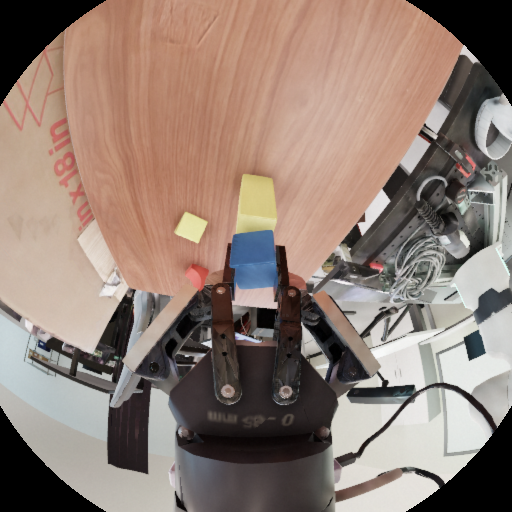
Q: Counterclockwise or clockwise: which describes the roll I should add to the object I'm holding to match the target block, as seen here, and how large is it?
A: Clockwise, 19.3°.

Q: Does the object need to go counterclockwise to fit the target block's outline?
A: No

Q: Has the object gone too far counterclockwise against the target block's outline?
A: Yes

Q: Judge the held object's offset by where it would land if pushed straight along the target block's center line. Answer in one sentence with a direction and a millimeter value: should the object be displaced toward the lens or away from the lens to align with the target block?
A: It should be displaced 7.3 mm toward the lens.

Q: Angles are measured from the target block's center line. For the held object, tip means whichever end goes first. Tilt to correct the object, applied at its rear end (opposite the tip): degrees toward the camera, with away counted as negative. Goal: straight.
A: -3.4°

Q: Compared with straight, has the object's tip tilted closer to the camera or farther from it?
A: Farther from the camera.

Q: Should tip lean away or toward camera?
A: toward

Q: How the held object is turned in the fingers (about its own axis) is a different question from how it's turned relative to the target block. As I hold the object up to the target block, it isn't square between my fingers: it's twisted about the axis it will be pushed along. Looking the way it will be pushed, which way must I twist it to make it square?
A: Clockwise
